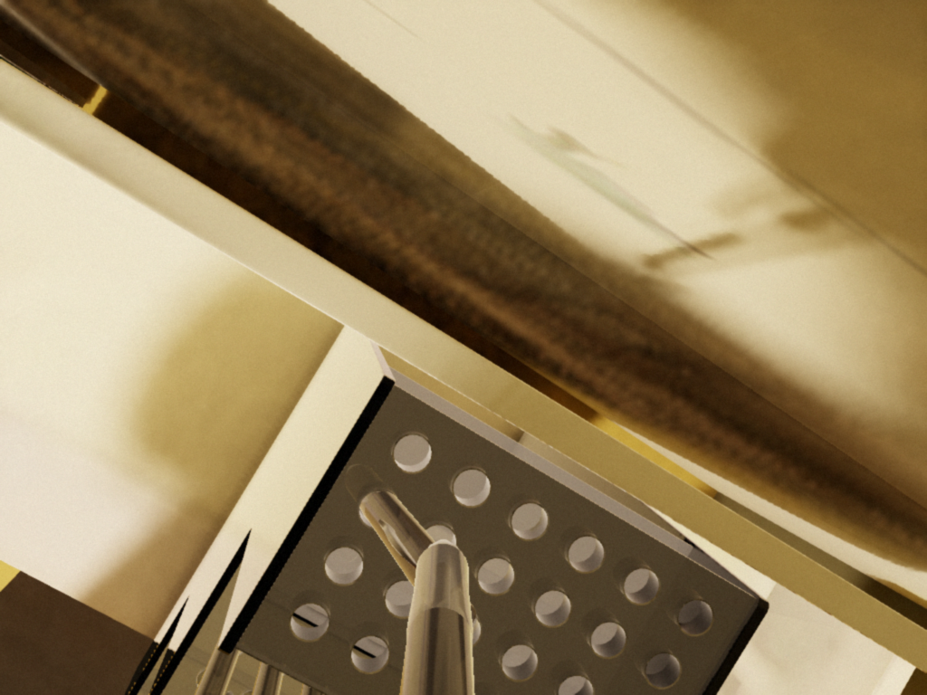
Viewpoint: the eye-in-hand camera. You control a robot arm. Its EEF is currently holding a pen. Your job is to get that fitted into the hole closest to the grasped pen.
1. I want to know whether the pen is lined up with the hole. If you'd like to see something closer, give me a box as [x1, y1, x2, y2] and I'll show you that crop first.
[310, 410, 510, 610]
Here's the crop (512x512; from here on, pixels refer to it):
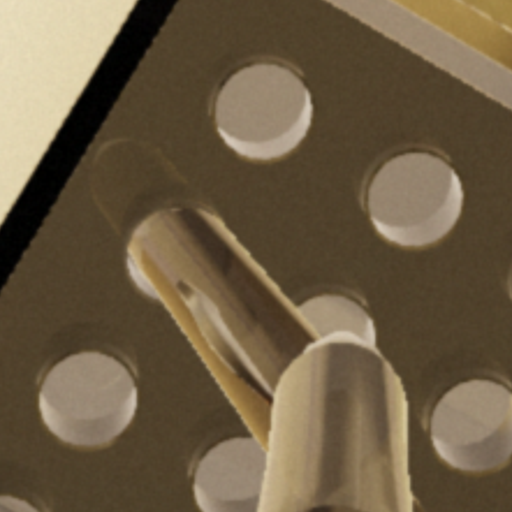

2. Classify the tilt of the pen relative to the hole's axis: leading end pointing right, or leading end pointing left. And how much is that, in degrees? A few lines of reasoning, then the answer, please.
Leading end at [342, 349]
30 mm back along its center line: [337, 461]
If it were straight, that would be at [393, 466]
The difference has a component of 55.1 px left
At about 13.46 px/mm, that's 55.1 / 13.46 = 4.1 mm
Its back end leans asin(4.1 / 30) = 8° that way, so its leading end points right
Answer: Right, 8 degrees

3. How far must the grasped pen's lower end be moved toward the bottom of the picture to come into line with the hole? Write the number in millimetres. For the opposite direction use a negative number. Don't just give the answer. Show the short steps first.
Leading end at [342, 349], hole at [263, 111]
Gap along the axis ≈ 71.0 mm
Pushed straight in, it lands at [263, 170]
Its miss has a component of 58.6 px toward the bottom of the picture
Scale that way ≈ 8.68 px/mm
Offset = 58.6 / 8.68 = 6.8 mm
Answer: -6.8

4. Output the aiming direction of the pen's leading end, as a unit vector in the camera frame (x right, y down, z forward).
[-0.01, -0.07, 1.00]

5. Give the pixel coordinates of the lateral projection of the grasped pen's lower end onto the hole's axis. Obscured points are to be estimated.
[342, 272]

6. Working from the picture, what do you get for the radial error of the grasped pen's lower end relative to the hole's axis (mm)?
6.7 mm
